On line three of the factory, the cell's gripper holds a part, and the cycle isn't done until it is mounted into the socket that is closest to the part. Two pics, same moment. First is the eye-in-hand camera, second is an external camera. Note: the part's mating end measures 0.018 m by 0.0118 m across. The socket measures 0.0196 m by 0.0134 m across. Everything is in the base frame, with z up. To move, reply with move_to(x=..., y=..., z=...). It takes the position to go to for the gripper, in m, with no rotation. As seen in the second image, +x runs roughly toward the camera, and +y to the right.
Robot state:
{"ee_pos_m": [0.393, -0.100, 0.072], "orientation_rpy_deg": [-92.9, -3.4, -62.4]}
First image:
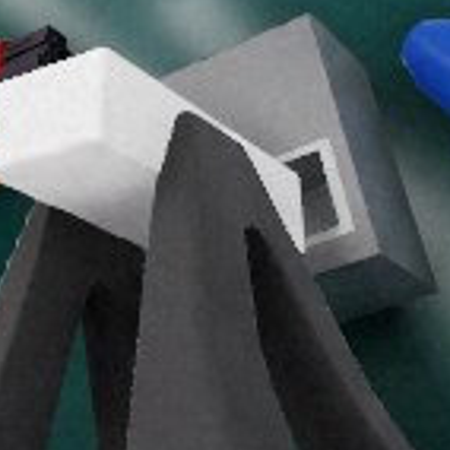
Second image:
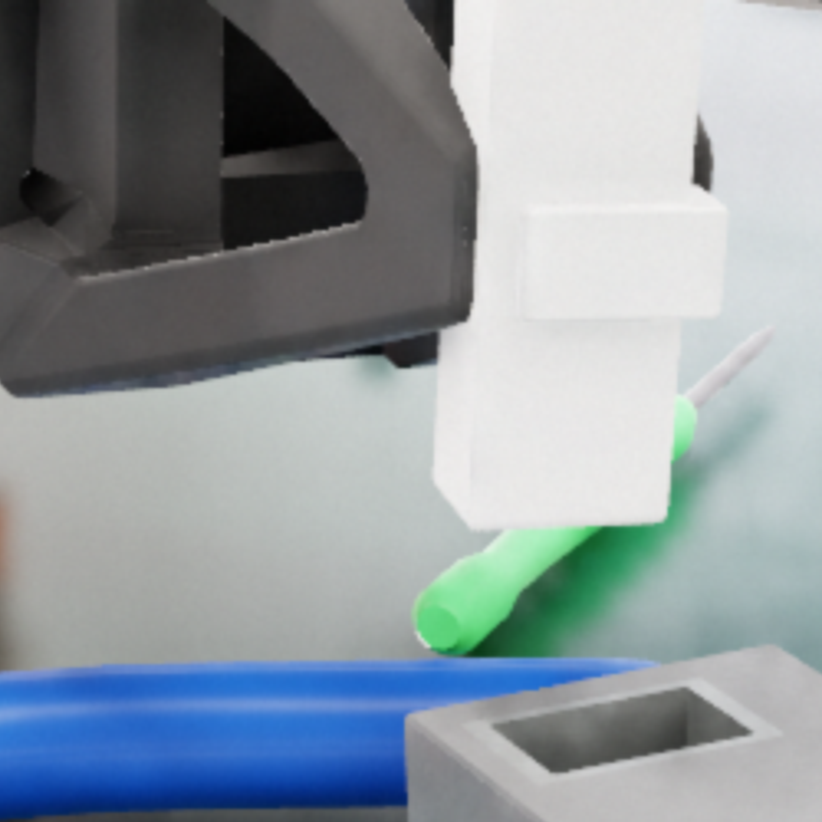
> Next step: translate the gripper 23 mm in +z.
move_to(x=0.393, y=-0.100, z=0.095)

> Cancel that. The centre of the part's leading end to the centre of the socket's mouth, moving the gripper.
move_to(x=0.400, y=-0.094, z=0.054)
